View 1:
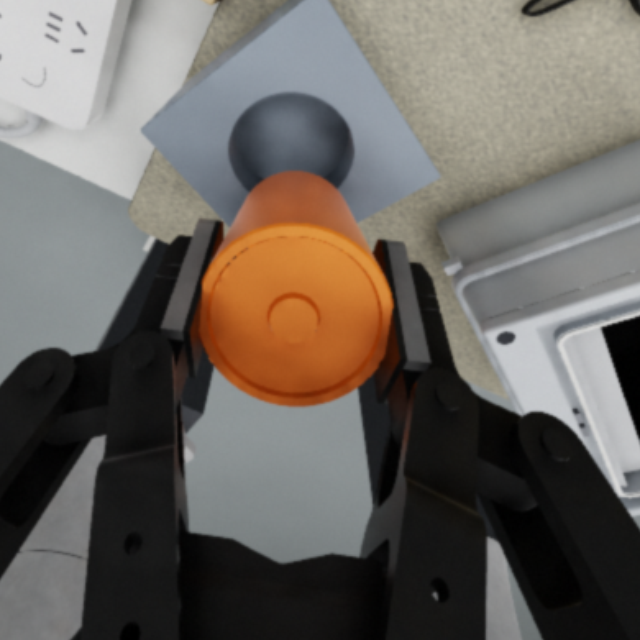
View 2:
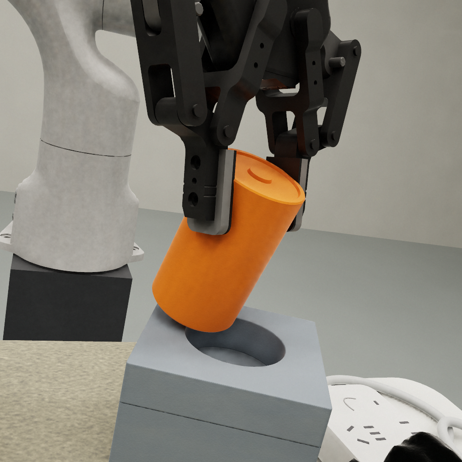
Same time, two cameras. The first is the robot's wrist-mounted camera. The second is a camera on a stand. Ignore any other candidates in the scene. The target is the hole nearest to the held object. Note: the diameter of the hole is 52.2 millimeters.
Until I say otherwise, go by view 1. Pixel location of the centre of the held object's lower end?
(294, 225)
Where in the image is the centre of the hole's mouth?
(290, 153)
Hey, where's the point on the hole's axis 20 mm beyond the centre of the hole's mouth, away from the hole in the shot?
(289, 175)
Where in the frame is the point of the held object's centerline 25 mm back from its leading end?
(294, 244)
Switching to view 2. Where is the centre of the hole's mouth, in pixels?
(235, 338)
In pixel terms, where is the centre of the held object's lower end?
(194, 300)
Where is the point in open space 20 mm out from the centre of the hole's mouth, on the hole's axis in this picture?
(243, 303)
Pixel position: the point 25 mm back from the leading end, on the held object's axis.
(212, 264)
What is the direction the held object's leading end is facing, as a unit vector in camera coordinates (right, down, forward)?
[-0.42, 0.80, 0.43]
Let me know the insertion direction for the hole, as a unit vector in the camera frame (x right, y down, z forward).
[-0.21, 0.94, 0.26]
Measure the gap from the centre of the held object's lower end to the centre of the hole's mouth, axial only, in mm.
8.6
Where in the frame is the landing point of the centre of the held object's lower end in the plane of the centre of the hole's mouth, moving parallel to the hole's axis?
(191, 315)
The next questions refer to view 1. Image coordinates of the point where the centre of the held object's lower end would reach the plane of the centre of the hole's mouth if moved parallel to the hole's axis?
(295, 214)
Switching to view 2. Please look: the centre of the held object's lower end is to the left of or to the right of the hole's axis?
left
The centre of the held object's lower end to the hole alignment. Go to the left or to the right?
right
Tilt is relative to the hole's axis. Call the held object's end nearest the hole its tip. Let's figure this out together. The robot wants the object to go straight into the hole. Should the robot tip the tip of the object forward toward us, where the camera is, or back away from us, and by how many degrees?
Forward toward us, 11 degrees.
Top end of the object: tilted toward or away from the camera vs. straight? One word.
toward
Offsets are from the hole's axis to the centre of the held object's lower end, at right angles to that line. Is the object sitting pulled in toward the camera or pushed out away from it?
Pushed out away from the camera, 16.2 mm.
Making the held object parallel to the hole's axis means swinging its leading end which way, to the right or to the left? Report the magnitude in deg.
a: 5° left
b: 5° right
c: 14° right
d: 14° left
c
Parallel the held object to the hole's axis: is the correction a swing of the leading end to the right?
yes
